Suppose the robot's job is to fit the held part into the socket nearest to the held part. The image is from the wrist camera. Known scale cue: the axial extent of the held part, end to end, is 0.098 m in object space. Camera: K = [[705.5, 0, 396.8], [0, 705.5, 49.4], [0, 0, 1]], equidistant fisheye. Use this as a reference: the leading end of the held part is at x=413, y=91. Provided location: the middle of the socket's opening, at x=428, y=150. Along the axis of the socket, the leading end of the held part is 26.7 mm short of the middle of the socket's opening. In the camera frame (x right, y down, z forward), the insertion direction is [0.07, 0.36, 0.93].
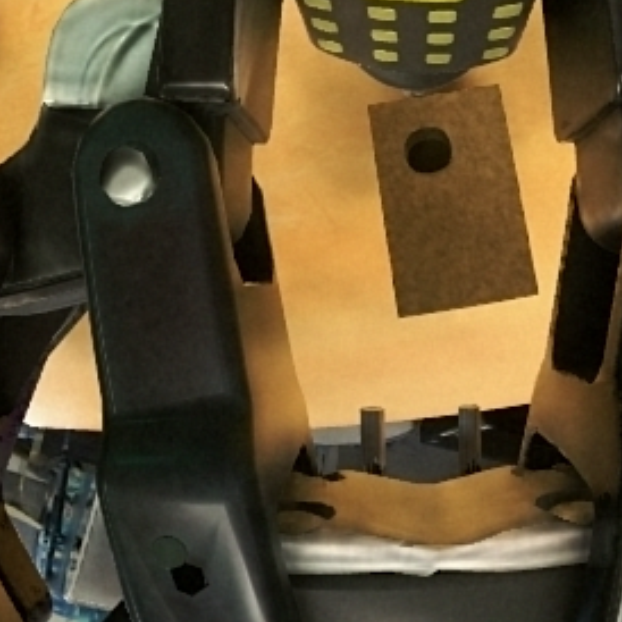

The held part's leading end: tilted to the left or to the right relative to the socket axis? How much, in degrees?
left, 4°
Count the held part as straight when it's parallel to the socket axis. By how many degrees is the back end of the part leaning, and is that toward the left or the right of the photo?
4°, toward the right.
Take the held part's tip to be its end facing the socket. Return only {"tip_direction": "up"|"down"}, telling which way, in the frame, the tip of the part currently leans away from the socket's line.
{"tip_direction": "up"}
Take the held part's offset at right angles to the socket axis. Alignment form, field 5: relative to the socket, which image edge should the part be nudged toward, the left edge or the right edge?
Right edge
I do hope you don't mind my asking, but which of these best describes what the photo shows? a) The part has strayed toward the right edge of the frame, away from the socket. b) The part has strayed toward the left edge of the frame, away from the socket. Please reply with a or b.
b
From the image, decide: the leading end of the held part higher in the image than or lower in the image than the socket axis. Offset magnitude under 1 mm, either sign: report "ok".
higher
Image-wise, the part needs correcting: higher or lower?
Lower
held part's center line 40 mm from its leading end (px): x=416, y=20
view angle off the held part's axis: 16°
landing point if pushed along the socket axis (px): x=419, y=124
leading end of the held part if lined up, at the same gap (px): x=424, y=121
